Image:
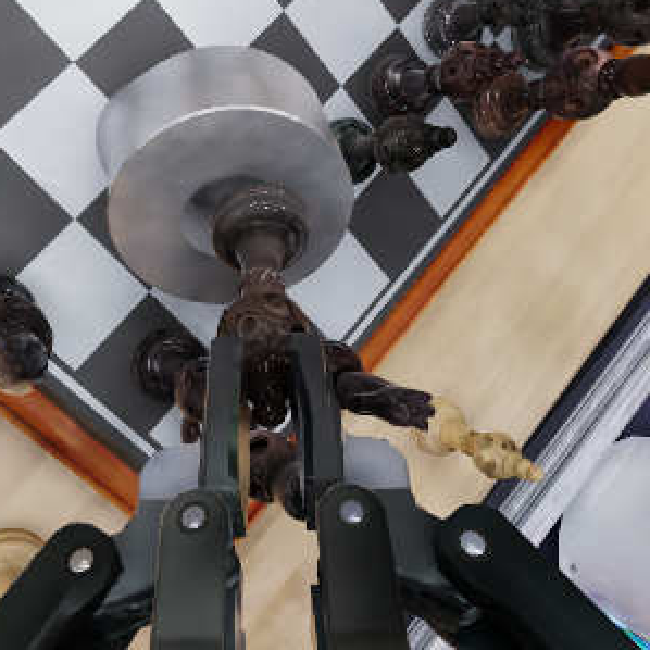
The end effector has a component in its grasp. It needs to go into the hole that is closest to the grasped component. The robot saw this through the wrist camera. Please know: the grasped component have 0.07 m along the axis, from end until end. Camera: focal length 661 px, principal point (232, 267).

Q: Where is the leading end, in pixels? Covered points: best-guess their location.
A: (259, 220)
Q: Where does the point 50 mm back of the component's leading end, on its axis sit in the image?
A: (267, 353)
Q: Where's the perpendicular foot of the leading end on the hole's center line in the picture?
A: (234, 229)
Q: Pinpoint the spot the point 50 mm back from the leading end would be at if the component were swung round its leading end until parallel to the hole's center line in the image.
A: (289, 350)
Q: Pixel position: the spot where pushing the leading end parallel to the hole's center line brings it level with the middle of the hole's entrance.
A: (257, 209)
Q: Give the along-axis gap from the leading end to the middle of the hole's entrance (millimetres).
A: 5 mm
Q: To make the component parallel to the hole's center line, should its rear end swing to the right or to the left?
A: Right
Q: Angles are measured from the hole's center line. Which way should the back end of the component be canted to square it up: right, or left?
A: It should be canted right.
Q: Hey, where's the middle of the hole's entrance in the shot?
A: (232, 218)
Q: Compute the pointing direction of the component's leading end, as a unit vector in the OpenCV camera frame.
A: [-0.01, -0.68, 0.73]
